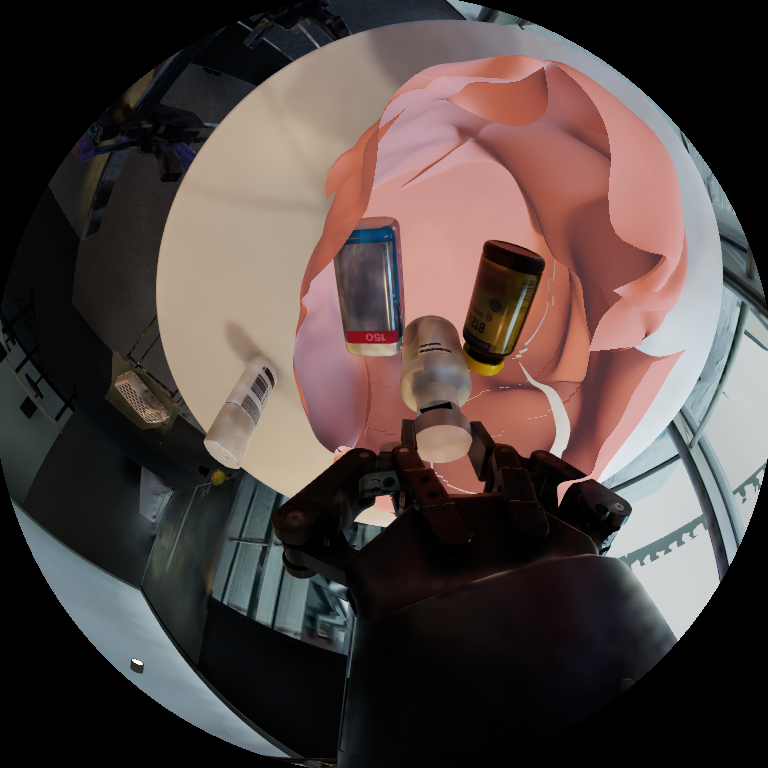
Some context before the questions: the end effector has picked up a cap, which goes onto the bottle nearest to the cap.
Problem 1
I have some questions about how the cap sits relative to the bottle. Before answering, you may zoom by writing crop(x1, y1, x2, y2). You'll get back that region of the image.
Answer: crop(400, 360, 500, 460)
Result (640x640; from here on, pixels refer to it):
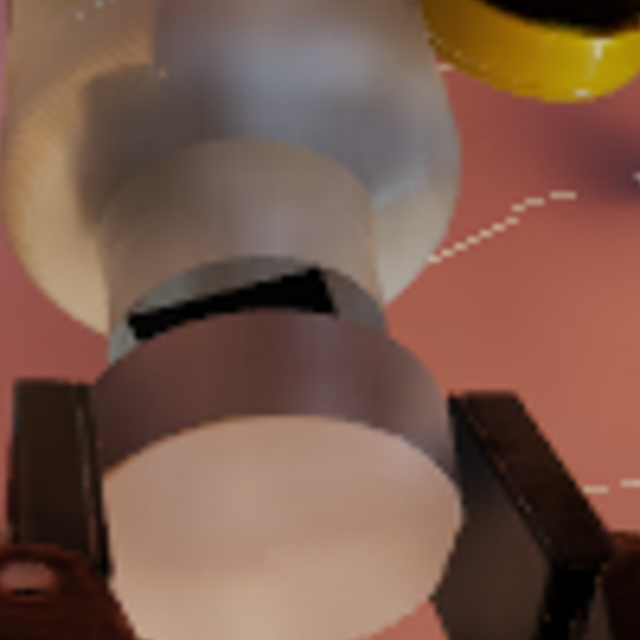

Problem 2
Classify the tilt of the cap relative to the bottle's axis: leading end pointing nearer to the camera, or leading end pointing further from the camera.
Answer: further

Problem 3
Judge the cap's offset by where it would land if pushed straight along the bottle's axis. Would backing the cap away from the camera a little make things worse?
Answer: No

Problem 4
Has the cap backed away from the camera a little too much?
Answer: No

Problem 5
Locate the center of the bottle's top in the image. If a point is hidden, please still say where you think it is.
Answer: (248, 354)

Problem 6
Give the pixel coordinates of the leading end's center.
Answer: (259, 447)

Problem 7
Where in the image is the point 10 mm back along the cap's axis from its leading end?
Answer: (265, 524)

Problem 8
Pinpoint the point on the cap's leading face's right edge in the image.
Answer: (448, 427)

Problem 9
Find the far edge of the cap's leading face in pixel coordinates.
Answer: (269, 562)

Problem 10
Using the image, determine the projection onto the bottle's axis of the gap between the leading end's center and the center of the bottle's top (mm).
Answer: 13.9 mm

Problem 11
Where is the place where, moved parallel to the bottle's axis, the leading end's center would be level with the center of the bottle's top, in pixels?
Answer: (248, 342)
